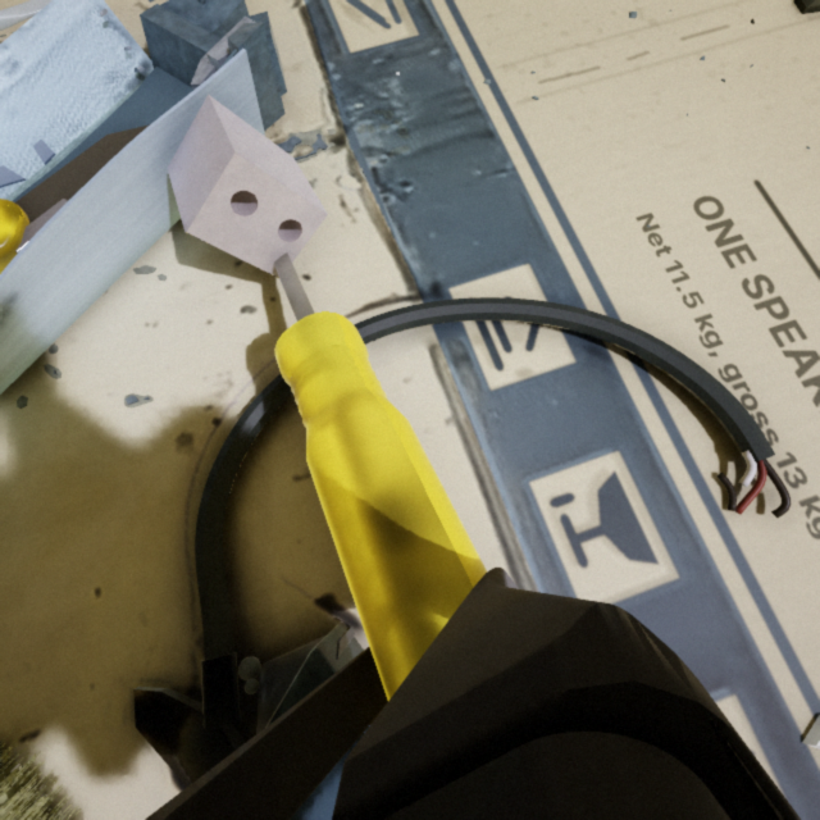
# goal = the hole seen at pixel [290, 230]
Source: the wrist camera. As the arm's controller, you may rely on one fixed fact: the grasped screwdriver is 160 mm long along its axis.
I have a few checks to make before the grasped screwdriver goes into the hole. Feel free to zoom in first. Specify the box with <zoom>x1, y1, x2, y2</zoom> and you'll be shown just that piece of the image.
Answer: <zoom>210, 180, 340, 310</zoom>
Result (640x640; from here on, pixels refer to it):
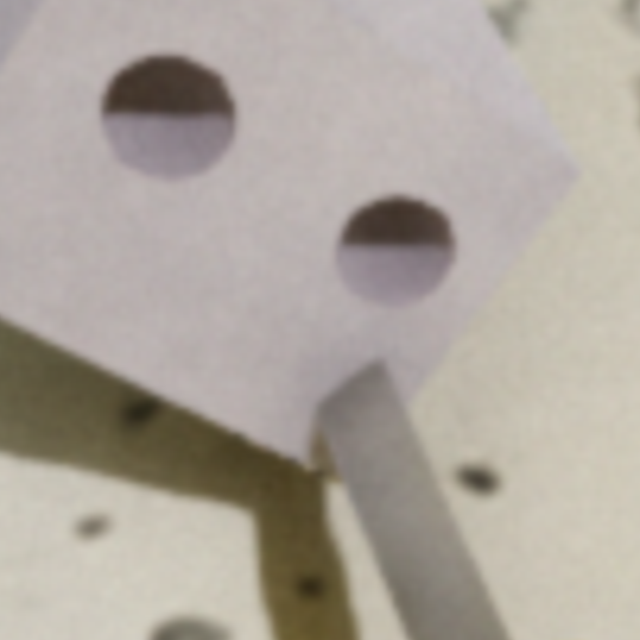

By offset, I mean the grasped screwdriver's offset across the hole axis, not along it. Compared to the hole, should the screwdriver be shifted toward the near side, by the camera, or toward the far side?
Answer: Toward the near side, 7.9 mm.

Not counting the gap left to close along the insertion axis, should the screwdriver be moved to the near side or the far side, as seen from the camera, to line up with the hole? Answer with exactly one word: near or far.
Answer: near

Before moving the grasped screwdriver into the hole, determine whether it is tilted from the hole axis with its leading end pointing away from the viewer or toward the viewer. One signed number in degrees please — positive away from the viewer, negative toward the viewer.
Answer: 1

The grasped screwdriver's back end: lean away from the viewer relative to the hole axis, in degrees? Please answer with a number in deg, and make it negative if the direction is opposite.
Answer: -1

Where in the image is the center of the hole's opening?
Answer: (396, 252)

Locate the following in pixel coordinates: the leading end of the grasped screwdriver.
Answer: (348, 384)

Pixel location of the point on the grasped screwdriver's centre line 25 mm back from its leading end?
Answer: (438, 593)

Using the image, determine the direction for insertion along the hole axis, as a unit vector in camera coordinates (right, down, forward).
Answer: [-0.41, -0.74, 0.54]

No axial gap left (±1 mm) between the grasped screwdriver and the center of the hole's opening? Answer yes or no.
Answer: yes

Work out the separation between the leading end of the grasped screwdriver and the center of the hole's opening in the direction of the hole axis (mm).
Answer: 0.3 mm

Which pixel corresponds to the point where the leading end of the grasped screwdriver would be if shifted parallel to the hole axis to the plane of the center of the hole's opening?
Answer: (347, 382)
